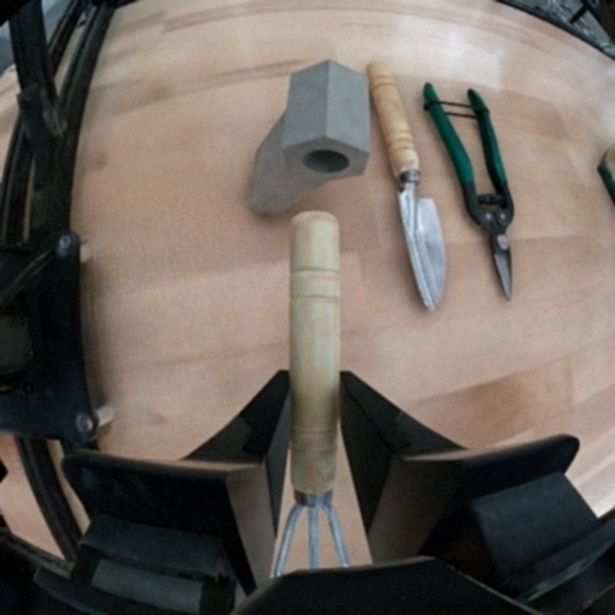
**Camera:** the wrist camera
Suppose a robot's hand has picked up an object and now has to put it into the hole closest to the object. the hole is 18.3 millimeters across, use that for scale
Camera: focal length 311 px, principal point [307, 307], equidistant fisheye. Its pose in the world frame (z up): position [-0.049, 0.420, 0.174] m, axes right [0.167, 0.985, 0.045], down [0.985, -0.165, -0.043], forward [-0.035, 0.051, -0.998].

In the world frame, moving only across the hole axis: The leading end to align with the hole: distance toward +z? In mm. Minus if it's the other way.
-2.1
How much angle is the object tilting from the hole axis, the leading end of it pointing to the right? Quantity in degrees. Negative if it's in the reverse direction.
-3.5
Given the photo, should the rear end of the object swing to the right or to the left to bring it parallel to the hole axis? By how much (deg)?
3.5° left
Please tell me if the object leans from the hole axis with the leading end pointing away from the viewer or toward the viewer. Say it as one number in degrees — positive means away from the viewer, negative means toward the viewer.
0.0
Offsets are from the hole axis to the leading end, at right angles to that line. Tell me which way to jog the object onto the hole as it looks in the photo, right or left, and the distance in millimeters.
Right, 3.0 millimeters
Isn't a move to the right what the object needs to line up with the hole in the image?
Yes
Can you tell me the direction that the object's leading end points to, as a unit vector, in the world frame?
[-0.99, 0.17, 0.00]
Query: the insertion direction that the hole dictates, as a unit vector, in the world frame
[-0.97, 0.23, 0.00]
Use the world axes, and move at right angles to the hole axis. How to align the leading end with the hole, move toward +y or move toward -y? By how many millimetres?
3.0 mm +y
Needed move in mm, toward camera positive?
-2.3 mm
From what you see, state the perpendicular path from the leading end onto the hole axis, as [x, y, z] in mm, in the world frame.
[0.7, 3.0, -2.1]
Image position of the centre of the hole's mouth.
[325, 162]
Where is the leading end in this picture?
[314, 216]
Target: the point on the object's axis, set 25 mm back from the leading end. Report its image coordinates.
[314, 286]
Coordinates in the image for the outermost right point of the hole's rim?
[349, 163]
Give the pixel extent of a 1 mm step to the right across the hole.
2.6
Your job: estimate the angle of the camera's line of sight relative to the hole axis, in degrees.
60.4
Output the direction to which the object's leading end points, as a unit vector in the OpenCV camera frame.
[0.00, -1.00, 0.05]
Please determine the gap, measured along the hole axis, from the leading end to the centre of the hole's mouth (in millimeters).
23.5
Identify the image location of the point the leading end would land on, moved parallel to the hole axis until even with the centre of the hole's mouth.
[317, 158]
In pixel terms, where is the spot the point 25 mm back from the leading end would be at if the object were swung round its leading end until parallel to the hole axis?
[309, 286]
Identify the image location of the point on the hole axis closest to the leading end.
[322, 218]
